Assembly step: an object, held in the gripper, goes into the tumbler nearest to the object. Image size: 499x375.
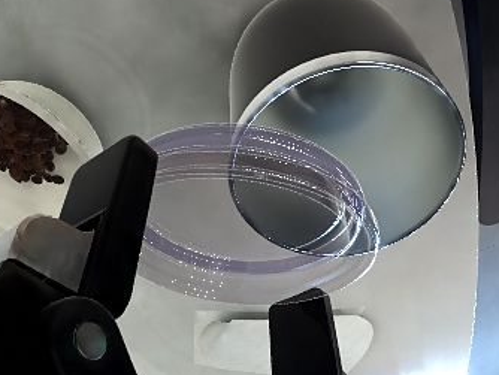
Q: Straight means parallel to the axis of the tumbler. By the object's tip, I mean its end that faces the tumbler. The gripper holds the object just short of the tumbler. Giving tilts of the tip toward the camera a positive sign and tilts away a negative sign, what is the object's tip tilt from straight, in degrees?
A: +13°

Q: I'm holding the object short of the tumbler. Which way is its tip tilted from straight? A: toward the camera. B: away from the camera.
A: A

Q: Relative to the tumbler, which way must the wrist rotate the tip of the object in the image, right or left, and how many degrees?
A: Left, 3 degrees

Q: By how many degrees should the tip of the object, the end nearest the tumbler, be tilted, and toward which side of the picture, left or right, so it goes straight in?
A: 3° to the left

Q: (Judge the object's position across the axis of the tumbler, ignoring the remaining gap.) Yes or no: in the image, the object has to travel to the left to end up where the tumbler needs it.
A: No

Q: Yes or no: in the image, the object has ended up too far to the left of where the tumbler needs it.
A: Yes
